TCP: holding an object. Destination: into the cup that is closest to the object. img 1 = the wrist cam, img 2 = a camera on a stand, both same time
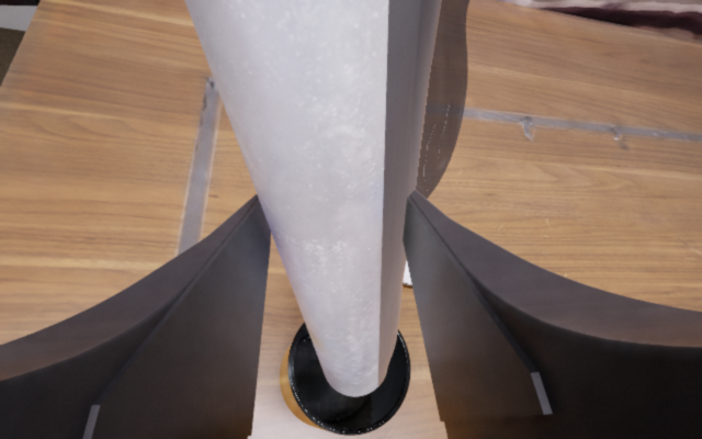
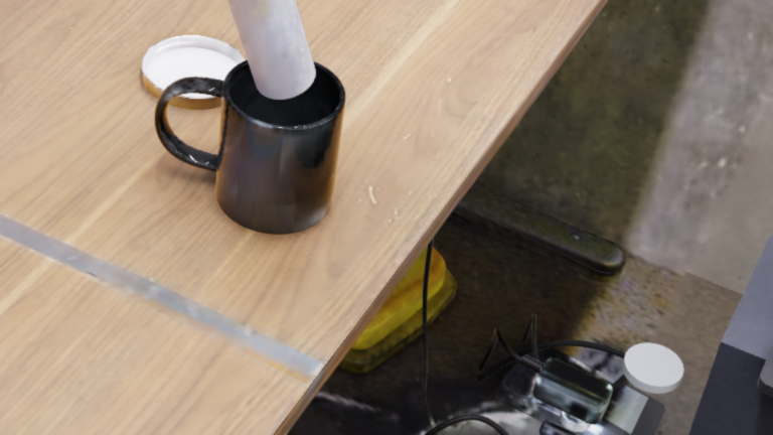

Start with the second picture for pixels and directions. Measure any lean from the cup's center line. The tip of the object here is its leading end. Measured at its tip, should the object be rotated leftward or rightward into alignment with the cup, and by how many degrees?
Leftward, 17°
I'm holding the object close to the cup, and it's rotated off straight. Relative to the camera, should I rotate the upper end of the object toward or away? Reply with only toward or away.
away
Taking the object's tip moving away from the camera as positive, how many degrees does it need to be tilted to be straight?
-9°
